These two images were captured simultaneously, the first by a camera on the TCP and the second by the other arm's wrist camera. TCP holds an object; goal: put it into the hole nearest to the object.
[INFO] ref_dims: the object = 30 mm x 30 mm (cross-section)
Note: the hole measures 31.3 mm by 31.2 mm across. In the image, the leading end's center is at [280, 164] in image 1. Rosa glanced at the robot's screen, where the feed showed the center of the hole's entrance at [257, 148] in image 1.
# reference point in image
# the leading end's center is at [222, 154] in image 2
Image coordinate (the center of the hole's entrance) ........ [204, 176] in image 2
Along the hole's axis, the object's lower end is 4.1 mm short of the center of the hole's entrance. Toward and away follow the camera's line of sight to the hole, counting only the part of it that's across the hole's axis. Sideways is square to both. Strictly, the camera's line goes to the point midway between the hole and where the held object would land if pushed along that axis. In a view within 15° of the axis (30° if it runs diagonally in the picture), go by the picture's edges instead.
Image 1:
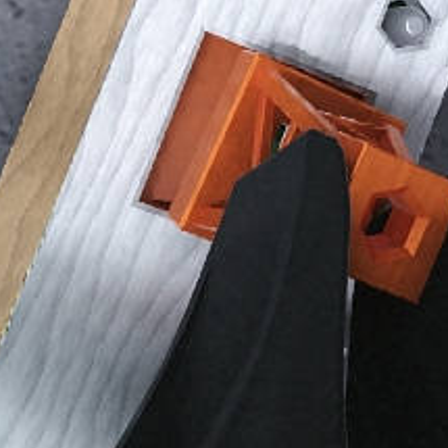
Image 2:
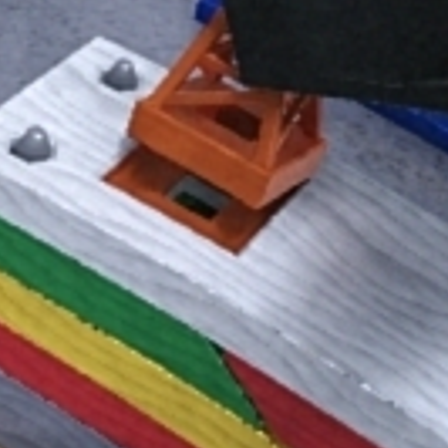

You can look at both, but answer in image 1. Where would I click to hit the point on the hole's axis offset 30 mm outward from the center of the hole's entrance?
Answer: [288, 169]
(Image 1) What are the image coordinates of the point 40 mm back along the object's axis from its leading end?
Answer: [389, 223]
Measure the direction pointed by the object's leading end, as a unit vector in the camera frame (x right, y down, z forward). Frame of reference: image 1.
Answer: [-0.39, -0.10, 0.92]
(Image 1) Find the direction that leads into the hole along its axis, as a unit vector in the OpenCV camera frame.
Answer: [-0.20, -0.02, 0.98]
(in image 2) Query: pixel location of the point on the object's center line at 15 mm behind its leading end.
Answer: [247, 88]
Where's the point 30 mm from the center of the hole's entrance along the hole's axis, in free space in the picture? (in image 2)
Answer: [238, 51]
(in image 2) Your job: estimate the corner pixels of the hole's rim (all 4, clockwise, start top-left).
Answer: [93, 175], [173, 107], [307, 179], [237, 256]
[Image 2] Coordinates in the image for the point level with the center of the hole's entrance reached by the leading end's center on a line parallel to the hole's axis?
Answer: [218, 170]
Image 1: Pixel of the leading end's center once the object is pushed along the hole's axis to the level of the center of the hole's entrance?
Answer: [276, 162]
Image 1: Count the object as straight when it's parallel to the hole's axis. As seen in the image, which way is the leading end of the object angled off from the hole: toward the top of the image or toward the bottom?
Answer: top
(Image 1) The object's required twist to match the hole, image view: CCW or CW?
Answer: CCW
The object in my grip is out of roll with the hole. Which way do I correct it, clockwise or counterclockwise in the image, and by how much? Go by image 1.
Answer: Counterclockwise, by 3.0°.
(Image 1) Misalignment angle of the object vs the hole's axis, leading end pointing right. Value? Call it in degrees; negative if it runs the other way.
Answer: -11.4
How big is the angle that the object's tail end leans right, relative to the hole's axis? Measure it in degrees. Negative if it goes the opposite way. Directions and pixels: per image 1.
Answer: 11.4
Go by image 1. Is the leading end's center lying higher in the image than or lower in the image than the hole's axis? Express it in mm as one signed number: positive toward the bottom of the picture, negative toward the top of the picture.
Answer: 3
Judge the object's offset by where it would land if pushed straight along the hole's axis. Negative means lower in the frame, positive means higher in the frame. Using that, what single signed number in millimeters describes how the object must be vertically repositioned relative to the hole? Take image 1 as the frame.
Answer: +3 mm
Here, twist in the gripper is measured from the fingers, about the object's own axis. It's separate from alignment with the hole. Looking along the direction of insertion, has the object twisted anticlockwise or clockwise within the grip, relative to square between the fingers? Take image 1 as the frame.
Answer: clockwise
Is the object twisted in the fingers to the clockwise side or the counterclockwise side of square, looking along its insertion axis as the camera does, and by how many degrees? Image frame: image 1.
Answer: the clockwise side, 1.7 degrees
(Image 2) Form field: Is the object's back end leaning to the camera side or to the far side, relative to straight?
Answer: The back end leans 11.7° to the far side.
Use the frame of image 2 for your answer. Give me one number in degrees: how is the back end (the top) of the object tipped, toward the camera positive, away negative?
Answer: -11.7°
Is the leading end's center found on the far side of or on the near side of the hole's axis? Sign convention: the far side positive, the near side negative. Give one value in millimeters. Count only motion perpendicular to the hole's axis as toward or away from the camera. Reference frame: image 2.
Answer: 4
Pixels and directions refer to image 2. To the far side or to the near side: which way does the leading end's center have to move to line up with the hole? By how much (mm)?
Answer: near side, 4 mm
